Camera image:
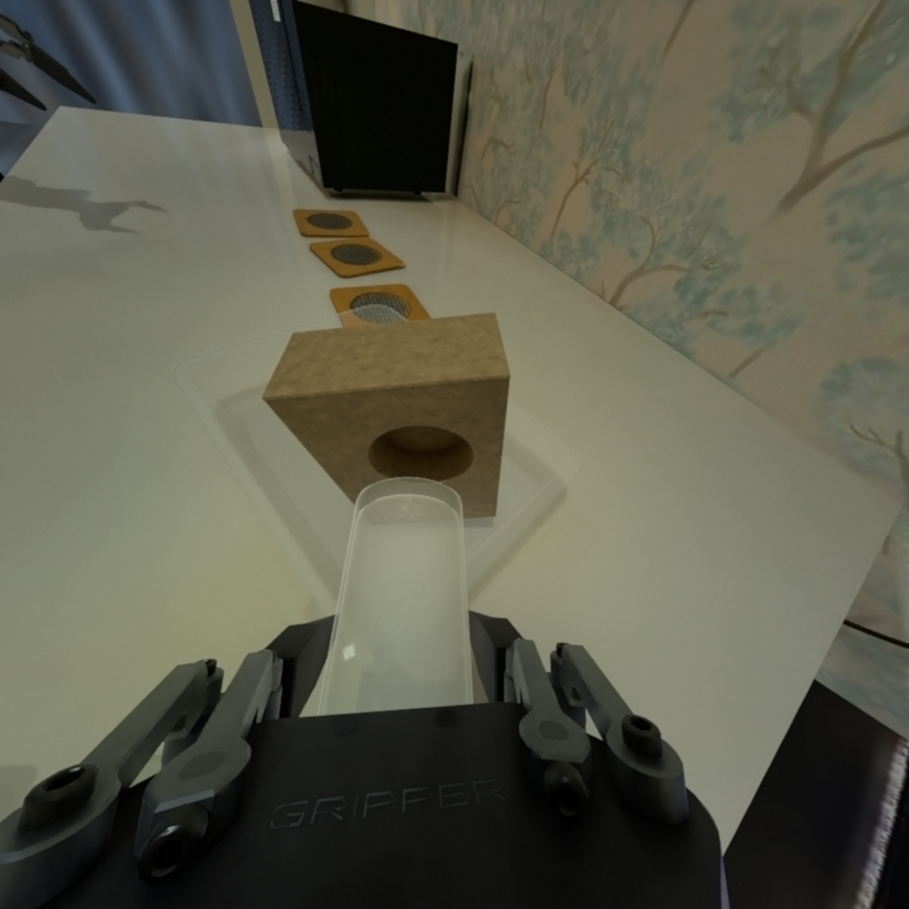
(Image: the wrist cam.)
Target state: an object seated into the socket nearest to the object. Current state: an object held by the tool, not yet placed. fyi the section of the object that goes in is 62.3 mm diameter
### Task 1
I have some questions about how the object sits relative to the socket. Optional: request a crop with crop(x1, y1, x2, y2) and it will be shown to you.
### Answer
crop(150, 360, 580, 790)
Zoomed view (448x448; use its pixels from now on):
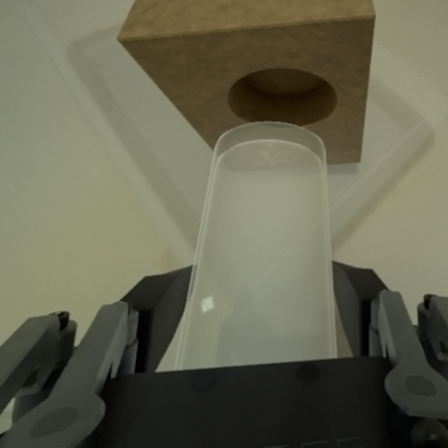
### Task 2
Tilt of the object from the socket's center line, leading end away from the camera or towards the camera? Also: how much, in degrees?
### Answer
away, 1°
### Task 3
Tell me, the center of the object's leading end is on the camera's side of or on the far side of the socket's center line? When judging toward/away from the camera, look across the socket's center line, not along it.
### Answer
far side
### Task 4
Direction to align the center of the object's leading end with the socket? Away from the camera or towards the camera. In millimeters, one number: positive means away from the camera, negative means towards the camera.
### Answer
-8.4
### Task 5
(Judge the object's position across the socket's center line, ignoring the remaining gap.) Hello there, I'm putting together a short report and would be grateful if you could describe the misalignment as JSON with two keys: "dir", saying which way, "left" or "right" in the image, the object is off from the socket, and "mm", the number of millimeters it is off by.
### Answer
{"dir": "left", "mm": 6.0}
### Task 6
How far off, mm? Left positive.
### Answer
6.0 mm
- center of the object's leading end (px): [271, 146]
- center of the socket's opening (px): [283, 103]
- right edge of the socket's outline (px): [336, 105]
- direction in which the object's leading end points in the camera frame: [-0.04, -0.81, 0.58]
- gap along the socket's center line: 24.9 mm
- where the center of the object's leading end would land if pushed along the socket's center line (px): [273, 110]
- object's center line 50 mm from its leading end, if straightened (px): [267, 239]
